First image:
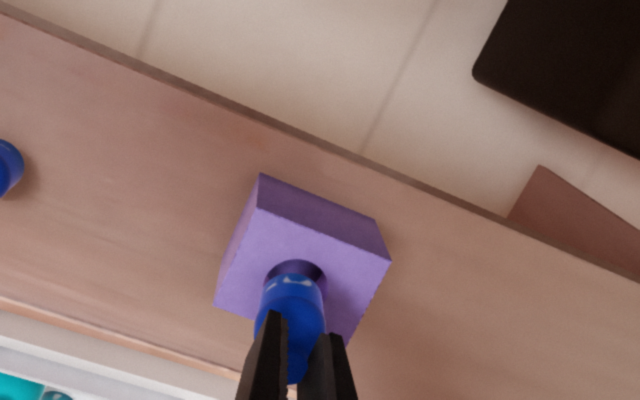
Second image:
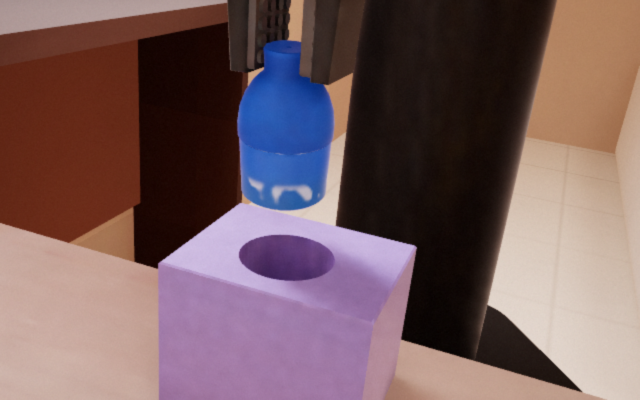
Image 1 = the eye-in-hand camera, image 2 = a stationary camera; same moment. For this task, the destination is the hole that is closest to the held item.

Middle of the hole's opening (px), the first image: (295, 289)
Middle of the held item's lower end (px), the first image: (291, 298)
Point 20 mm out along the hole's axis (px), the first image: (297, 313)
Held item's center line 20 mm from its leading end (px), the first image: (290, 330)
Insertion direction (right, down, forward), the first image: [-0.06, -0.33, 0.94]
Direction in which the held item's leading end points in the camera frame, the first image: [-0.02, -0.42, 0.91]
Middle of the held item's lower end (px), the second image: (283, 191)
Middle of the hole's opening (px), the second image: (287, 256)
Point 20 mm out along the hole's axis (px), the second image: (292, 191)
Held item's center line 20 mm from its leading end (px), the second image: (286, 124)
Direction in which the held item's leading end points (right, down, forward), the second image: [-0.06, 0.88, 0.48]
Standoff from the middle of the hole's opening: 18 mm
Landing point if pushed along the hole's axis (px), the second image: (279, 247)
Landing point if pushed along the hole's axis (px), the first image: (290, 277)
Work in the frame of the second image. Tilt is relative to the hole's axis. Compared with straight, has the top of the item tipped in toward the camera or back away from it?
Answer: It has tipped 5 degrees in toward the camera.
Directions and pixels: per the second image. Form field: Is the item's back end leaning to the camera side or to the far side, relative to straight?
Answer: The back end leans 5° to the camera side.
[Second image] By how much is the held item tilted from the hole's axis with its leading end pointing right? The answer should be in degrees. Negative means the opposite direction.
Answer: 2
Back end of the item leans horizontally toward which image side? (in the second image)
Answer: Left
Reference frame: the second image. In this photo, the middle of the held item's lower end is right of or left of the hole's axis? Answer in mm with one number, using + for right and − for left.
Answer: -2
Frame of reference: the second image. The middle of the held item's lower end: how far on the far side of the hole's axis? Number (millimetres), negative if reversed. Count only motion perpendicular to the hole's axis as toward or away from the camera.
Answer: 5
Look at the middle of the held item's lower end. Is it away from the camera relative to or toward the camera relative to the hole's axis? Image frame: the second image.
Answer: Away
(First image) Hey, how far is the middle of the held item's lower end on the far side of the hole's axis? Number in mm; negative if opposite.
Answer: -5
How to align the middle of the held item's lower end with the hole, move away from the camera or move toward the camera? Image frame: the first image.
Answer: Away
